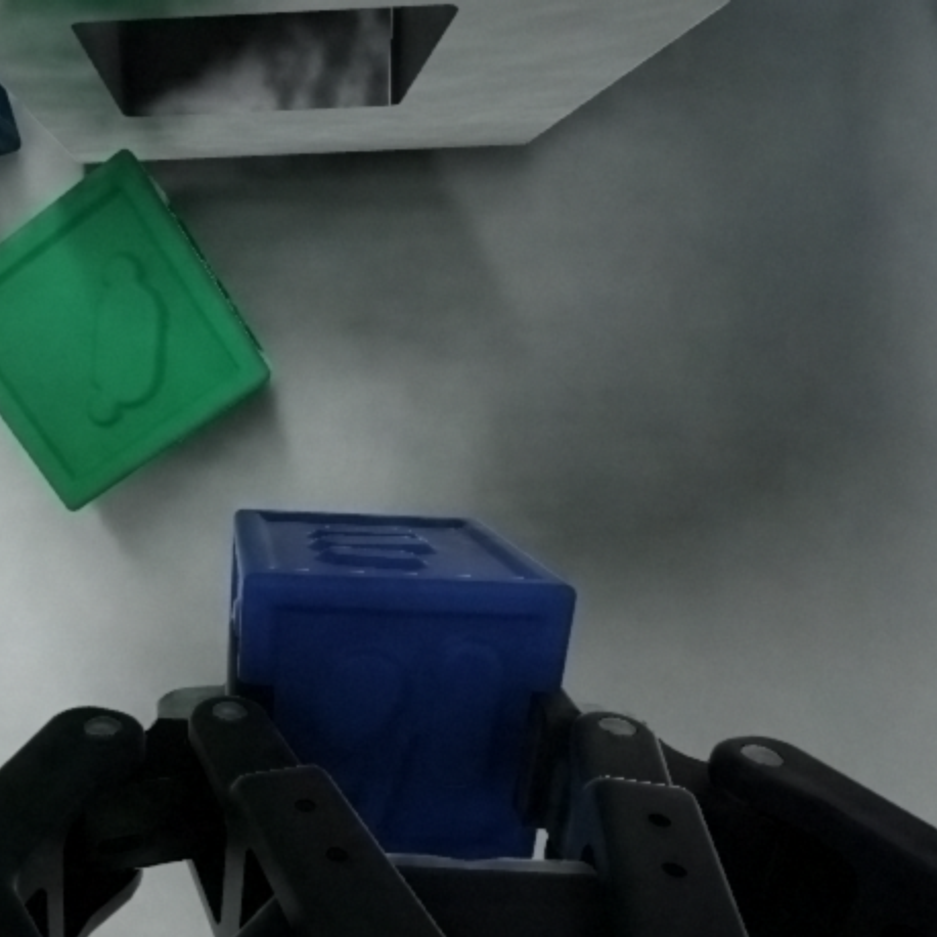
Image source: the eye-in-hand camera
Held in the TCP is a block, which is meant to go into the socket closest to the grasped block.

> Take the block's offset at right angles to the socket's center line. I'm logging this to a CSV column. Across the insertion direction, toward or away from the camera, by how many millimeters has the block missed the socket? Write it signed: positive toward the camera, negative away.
6.5

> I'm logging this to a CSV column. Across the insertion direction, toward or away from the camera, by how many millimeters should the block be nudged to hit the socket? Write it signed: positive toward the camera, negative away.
-6.5

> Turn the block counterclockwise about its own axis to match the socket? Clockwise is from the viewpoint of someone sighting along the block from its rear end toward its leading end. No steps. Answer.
yes

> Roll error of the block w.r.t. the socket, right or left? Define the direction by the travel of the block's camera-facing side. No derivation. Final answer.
right

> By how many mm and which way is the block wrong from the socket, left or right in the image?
21.1 mm right

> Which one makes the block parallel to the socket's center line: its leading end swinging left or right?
left

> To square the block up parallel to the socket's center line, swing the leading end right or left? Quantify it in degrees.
left, 5 degrees
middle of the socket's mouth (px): x=262, y=71
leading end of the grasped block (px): x=381, y=540
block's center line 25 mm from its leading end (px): x=368, y=665
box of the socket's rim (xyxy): [68, 3, 464, 117]
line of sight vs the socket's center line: 75 degrees
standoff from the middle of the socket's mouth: 80.7 mm
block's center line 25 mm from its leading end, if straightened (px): x=379, y=665
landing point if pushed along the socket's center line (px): x=390, y=50
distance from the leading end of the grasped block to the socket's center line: 22.1 mm
